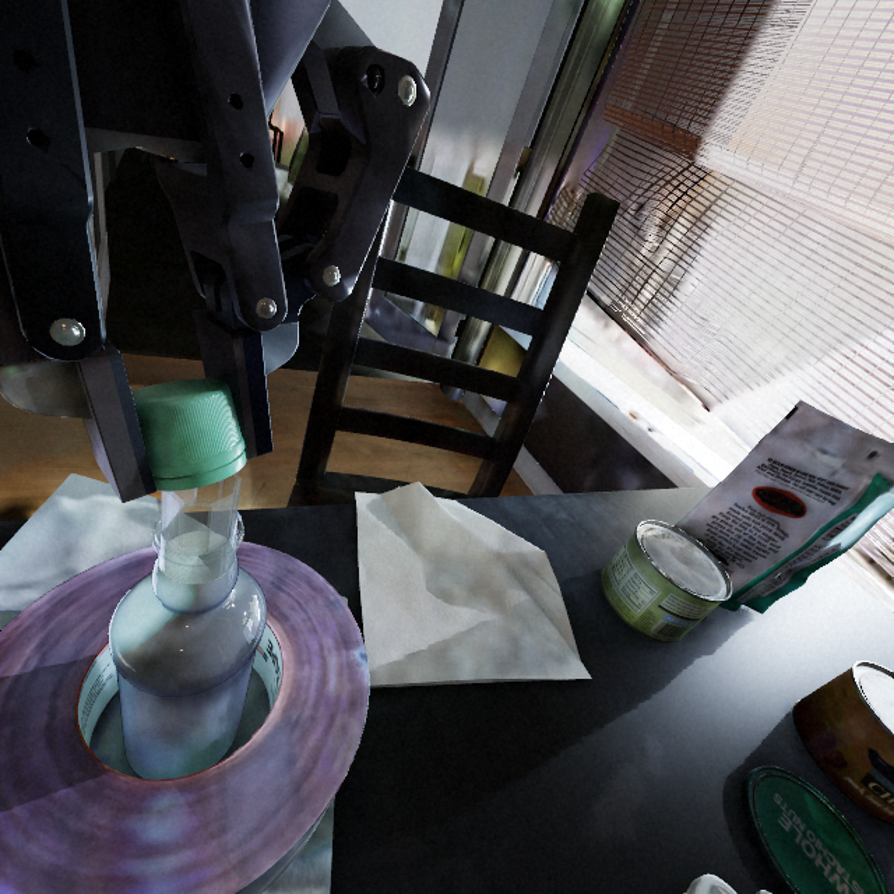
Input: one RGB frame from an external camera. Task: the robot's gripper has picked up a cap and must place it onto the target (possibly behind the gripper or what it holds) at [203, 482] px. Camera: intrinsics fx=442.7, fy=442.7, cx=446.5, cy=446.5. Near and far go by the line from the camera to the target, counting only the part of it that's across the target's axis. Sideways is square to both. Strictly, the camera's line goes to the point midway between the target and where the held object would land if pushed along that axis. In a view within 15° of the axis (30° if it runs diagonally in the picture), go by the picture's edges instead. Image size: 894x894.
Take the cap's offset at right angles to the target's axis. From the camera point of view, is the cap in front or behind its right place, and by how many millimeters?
In front, 3.5 mm
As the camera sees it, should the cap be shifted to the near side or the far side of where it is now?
the far side
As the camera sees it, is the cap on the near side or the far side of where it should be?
the near side
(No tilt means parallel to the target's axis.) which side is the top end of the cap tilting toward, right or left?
left
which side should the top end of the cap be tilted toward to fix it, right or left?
right
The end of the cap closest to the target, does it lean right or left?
It leans right.
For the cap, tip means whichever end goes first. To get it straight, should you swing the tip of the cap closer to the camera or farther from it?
farther
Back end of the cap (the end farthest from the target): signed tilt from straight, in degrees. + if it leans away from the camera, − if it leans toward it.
19°
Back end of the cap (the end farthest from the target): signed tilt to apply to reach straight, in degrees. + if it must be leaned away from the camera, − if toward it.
-19°
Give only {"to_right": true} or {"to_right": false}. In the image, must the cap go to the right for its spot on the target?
{"to_right": true}
